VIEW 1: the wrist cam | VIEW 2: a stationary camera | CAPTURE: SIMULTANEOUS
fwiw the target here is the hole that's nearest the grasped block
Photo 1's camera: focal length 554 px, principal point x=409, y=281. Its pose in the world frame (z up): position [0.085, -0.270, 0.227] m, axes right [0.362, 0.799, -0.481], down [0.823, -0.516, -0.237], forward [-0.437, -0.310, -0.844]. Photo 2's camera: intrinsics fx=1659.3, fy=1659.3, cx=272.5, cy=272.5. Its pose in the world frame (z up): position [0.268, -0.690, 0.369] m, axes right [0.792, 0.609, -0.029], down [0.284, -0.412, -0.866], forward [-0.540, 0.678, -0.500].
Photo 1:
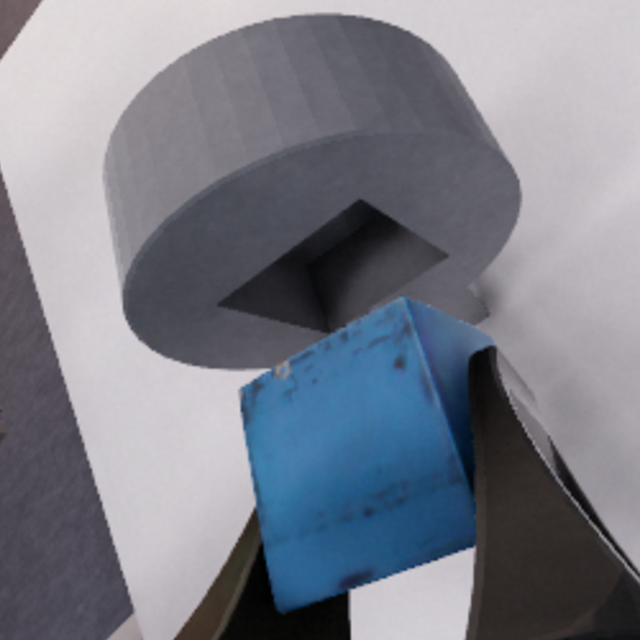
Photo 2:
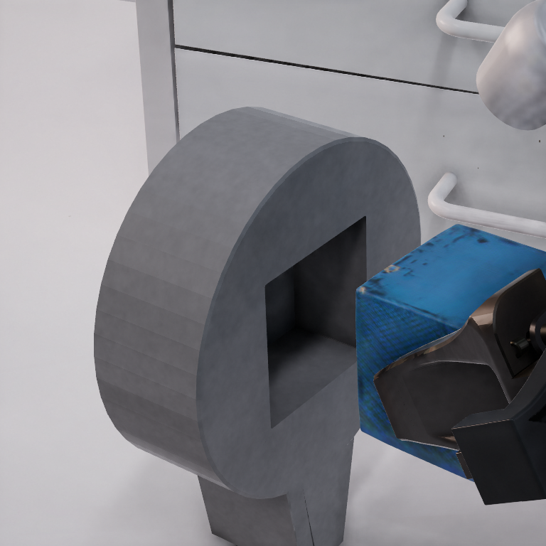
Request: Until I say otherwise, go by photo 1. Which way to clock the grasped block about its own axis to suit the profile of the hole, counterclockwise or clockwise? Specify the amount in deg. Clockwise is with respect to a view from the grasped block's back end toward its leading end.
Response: 0°
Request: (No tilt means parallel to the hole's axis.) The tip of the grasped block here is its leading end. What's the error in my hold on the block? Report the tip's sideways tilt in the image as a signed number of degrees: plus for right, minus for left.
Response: 4°
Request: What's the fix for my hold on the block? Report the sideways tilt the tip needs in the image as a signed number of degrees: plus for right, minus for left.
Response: -4°
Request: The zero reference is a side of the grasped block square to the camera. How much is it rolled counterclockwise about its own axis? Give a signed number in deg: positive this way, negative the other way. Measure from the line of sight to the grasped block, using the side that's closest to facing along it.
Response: 29
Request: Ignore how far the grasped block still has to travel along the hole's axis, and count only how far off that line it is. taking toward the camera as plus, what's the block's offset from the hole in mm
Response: +8 mm
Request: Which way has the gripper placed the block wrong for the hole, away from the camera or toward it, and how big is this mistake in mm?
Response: Toward the camera, 8 mm.
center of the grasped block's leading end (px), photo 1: x=374, y=358
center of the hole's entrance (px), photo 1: x=342, y=278
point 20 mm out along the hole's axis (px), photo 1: x=364, y=336
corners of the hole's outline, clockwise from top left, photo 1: x=215, y=305, x=360, y=198, x=450, y=255, x=330, y=334
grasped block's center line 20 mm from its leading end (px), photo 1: x=395, y=432
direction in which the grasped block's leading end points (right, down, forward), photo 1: [-0.30, -0.85, 0.44]
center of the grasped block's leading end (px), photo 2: x=407, y=325
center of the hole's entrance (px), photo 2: x=318, y=321
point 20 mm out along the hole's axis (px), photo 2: x=371, y=341
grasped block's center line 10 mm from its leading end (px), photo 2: x=434, y=336
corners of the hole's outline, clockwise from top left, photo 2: x=264, y=285, x=366, y=214, x=367, y=353, x=270, y=429
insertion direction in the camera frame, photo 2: [-0.79, -0.28, 0.54]
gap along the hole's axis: 30 mm
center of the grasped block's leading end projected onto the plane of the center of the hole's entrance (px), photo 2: x=326, y=296
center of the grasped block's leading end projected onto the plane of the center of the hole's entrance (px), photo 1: x=338, y=265
